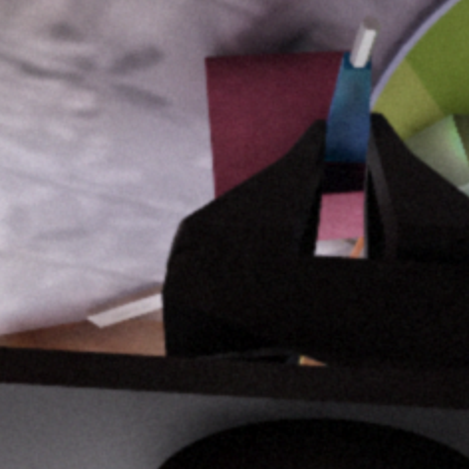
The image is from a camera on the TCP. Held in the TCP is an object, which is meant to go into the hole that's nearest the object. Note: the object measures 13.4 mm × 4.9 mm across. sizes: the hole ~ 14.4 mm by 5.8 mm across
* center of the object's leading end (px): (344, 156)
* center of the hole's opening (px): (334, 156)
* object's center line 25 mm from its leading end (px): (353, 100)
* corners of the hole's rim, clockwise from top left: (306, 149), (358, 146), (362, 162), (309, 166)
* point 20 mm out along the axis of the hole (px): (340, 106)
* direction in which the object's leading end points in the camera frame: [-0.10, 0.53, 0.84]
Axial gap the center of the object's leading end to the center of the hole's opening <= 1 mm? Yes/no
yes
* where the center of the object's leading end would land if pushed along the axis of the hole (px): (344, 157)
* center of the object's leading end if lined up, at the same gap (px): (334, 154)
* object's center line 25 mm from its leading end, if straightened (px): (353, 92)
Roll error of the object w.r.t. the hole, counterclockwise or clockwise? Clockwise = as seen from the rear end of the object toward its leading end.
clockwise
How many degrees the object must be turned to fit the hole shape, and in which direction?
11.3° counterclockwise
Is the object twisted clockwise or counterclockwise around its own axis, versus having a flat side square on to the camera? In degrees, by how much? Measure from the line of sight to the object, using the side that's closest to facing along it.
4.8° counterclockwise
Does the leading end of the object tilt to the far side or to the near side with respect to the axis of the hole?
far side
